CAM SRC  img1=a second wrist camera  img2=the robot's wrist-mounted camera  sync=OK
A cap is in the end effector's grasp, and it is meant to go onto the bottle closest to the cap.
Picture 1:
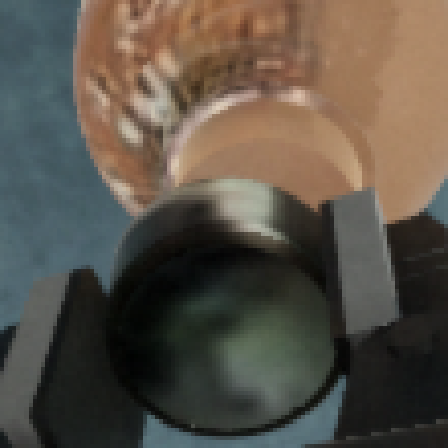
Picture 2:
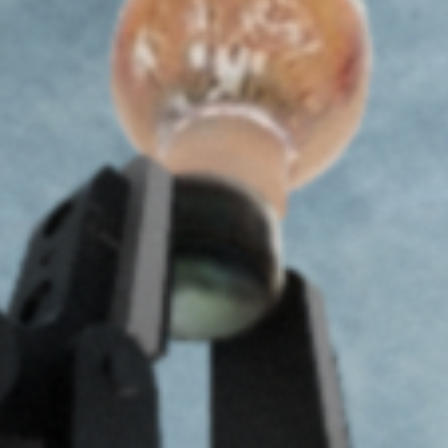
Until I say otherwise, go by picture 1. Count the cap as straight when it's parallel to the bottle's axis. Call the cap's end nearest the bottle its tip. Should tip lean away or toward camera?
toward

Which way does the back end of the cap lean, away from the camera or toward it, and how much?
Toward the camera, 3 degrees.

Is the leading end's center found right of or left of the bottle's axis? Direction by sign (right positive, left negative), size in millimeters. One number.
-4.0

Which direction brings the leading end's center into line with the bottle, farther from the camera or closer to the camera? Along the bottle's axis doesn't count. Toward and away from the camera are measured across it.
Closer

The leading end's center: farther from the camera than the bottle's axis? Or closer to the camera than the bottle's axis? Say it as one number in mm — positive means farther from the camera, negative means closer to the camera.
+1.6
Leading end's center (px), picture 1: [229, 282]
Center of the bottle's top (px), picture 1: [264, 227]
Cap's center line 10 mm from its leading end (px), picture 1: [230, 323]
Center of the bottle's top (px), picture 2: [220, 200]
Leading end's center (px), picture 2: [198, 229]
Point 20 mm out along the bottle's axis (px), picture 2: [209, 278]
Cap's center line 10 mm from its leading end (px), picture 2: [195, 272]
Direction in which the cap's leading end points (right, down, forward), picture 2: [0.01, -0.59, 0.80]
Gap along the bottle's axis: 11.5 mm
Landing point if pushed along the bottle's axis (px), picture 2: [205, 187]
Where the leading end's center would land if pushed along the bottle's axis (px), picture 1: [233, 235]
